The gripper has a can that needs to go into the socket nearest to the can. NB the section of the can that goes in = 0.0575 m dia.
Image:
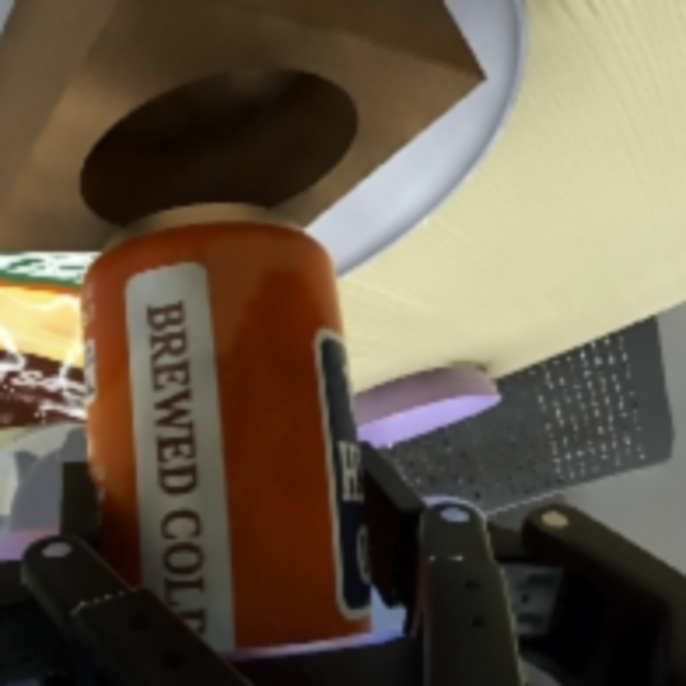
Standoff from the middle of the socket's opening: 5.8 mm
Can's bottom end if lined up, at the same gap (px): x=230, y=185
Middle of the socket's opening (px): x=222, y=161
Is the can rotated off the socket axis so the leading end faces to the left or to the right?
Right
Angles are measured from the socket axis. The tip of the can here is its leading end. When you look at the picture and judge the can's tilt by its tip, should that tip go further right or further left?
The tip should go further left.
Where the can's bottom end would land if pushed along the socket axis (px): x=197, y=225
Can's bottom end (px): x=203, y=247
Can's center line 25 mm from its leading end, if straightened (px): x=232, y=348
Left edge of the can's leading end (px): x=104, y=262
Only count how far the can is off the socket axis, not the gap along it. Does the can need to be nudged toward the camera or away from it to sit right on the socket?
Toward it
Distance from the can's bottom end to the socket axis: 27.2 mm
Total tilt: 9 degrees
